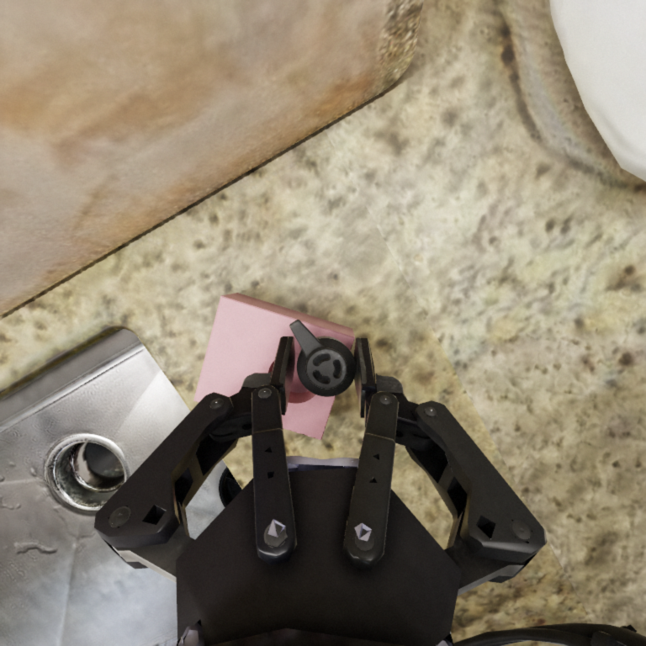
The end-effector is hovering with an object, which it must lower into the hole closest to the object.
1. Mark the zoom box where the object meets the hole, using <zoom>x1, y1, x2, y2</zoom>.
<zoom>230, 280, 430, 480</zoom>
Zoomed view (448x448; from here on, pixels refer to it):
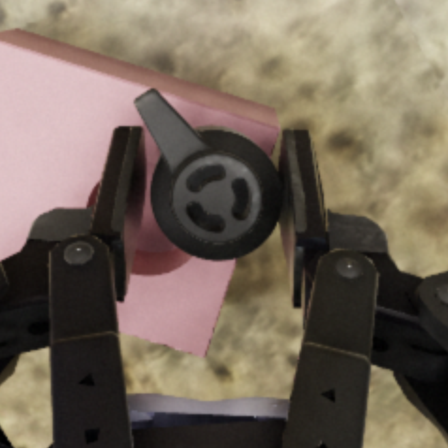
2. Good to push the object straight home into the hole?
No. Swing the object's rear end 9.9 degrees further from the camera, pivoting on its leading end. Move the object 14.7 mm to the left and 15.5 mm further from the camera. Then slide it straight in.
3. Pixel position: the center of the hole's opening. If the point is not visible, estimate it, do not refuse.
[145, 219]
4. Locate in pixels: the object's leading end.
[213, 183]
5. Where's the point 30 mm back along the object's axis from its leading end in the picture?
[219, 196]
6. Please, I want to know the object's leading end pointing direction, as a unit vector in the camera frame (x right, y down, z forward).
[-0.04, 0.02, 1.00]
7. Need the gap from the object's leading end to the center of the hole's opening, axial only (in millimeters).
3.3 mm
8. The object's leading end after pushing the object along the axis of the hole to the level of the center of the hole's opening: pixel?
[213, 179]
